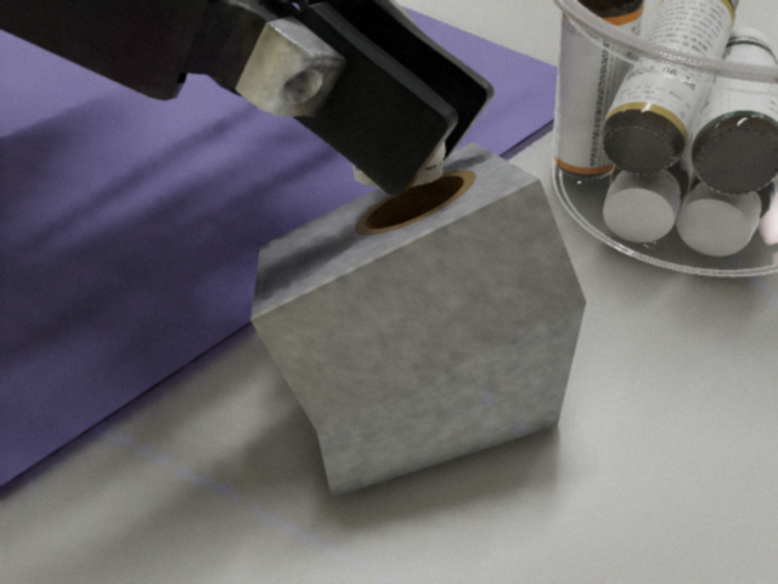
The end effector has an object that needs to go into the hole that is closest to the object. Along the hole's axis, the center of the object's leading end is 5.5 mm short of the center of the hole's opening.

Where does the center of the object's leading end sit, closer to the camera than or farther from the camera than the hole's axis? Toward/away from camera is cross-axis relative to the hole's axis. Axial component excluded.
Farther

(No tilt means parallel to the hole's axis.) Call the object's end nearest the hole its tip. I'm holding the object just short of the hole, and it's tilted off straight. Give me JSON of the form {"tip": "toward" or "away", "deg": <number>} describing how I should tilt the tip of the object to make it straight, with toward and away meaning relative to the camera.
{"tip": "toward", "deg": 3}

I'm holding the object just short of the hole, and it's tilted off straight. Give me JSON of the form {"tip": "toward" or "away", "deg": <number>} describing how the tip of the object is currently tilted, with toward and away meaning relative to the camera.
{"tip": "away", "deg": 3}

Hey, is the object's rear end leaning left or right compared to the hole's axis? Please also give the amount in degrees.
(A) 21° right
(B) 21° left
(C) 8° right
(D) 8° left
A

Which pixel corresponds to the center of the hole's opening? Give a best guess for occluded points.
[414, 201]

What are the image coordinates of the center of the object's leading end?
[398, 175]

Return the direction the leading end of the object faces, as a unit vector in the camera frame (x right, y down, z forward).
[0.05, 0.91, 0.42]

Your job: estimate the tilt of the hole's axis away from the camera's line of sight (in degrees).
74°

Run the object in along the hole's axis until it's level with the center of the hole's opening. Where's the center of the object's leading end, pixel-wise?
[408, 195]
